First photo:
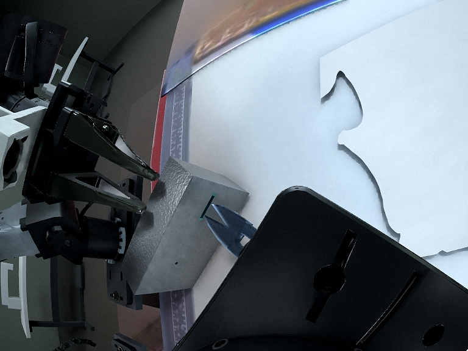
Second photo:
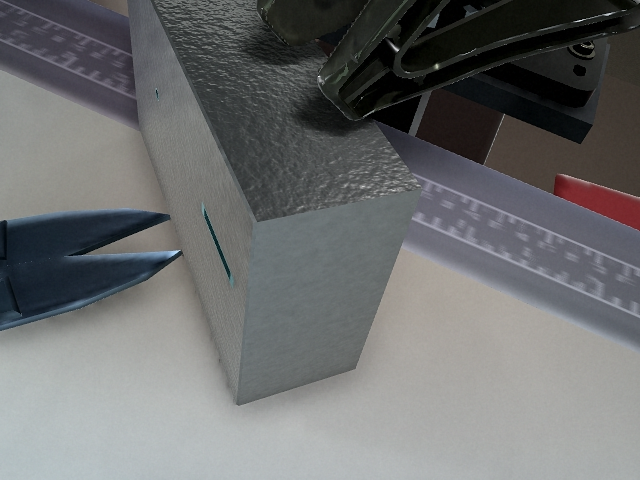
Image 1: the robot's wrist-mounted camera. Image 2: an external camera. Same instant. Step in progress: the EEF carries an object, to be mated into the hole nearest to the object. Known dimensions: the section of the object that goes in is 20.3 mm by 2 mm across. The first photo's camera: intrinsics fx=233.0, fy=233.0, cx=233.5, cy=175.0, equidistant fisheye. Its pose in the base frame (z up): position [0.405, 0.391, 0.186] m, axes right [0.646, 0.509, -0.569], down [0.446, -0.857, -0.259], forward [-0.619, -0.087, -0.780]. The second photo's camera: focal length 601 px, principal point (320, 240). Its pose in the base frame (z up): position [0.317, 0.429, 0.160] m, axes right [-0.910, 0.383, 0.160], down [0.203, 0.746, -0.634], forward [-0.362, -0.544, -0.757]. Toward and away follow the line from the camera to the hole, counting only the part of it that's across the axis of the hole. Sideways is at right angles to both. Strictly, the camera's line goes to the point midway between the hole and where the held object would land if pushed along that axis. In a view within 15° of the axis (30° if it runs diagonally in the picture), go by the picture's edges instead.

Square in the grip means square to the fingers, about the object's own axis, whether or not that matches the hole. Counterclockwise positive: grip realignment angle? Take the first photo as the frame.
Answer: +7°

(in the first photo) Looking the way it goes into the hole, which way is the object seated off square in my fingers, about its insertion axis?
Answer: Clockwise

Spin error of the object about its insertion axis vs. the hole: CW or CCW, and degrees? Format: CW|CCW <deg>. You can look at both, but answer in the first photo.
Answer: CW 7

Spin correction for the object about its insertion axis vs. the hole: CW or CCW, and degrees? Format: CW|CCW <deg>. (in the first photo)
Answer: CCW 7

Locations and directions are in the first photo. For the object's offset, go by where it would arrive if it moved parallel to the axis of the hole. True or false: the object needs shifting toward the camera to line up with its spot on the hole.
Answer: False

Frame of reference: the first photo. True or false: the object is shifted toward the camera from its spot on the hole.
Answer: True

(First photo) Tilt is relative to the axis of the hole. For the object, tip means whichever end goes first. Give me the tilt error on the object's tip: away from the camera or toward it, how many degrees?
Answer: Toward the camera, 2°

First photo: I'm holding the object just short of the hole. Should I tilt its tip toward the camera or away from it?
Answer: Away from the camera.

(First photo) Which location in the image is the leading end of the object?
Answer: (208, 209)

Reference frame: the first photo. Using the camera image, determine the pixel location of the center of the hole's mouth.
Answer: (207, 207)

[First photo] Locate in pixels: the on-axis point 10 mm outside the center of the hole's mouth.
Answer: (214, 213)

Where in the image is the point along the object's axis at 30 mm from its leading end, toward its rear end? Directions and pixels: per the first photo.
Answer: (235, 233)

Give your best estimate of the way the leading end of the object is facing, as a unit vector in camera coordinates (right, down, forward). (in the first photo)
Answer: [-0.67, -0.45, 0.59]

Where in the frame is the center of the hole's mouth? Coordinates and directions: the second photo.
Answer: (216, 243)

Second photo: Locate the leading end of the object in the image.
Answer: (175, 234)

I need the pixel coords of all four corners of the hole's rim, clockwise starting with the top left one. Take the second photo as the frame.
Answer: (204, 207), (230, 273), (230, 281), (204, 216)

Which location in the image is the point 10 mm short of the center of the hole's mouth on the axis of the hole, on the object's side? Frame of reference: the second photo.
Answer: (174, 252)

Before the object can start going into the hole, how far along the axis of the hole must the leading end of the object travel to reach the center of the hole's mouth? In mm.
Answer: 10.2 mm

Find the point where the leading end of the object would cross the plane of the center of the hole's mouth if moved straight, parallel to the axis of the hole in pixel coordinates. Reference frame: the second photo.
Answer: (221, 225)

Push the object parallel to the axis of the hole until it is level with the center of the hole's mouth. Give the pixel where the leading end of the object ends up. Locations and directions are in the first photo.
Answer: (200, 202)
